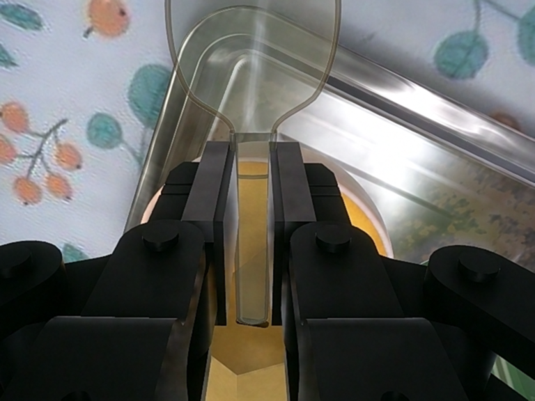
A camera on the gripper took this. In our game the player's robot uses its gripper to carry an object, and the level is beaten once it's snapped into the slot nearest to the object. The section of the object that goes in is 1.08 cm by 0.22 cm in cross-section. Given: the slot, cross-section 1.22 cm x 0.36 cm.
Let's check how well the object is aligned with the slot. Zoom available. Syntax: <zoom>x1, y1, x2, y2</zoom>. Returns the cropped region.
<zoom>140, 200, 320, 380</zoom>
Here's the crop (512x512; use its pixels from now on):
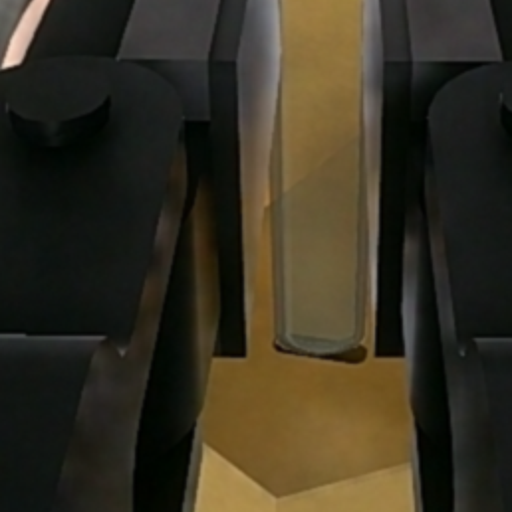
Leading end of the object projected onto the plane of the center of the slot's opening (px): (319, 389)
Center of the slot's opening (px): (319, 348)
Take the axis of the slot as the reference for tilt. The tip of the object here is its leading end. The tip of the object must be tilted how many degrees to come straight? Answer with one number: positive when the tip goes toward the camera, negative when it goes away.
+18°
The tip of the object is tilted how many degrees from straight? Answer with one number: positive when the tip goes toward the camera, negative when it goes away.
-18°
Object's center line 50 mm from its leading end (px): (320, 101)
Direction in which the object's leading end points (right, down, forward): [-0.03, 0.66, 0.75]
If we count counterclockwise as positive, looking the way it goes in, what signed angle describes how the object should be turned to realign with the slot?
-13°
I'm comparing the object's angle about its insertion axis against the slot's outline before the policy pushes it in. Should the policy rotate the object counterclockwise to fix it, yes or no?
No.
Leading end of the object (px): (320, 351)
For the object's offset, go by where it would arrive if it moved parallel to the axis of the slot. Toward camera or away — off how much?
6.9 mm toward the camera.
